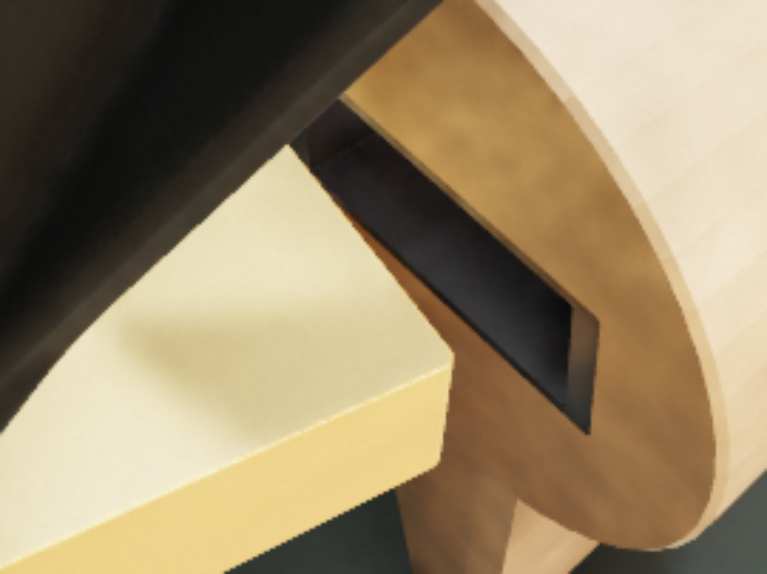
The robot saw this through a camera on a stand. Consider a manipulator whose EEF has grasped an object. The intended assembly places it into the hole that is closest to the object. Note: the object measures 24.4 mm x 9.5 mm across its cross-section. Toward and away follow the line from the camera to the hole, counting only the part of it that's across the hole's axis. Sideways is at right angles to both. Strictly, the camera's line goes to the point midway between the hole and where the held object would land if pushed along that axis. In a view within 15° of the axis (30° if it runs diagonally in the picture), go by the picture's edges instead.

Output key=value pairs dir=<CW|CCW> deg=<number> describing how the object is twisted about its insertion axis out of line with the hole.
dir=CCW deg=5

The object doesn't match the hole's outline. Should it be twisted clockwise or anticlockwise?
clockwise

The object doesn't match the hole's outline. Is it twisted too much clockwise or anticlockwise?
anticlockwise

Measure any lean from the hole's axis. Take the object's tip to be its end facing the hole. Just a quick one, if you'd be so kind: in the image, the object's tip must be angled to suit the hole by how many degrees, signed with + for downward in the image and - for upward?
-14°

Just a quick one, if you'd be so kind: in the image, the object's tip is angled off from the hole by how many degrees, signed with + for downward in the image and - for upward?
+14°

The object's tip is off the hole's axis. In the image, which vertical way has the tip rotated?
Down

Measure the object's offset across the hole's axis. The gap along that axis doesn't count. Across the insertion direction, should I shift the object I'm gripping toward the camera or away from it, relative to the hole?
I should shift it toward the camera.

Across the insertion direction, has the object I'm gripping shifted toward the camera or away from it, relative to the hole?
It has shifted away from the camera.

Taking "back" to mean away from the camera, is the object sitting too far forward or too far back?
too far back
